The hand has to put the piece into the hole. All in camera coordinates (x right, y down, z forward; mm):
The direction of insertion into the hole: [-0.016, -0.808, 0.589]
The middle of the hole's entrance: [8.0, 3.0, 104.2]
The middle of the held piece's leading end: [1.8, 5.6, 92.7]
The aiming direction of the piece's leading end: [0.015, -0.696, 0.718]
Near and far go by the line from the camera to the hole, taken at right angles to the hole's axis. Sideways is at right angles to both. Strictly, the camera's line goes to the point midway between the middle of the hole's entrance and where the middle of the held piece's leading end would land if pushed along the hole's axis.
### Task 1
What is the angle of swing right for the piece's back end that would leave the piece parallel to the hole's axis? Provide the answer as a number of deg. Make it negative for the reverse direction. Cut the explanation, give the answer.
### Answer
1
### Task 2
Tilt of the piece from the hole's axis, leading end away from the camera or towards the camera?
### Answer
Away
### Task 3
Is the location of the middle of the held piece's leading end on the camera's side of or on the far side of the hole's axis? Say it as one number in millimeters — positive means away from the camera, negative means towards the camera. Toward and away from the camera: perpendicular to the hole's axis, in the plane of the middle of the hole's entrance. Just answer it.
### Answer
-8
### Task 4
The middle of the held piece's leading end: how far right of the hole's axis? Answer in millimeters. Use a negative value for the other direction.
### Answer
-6
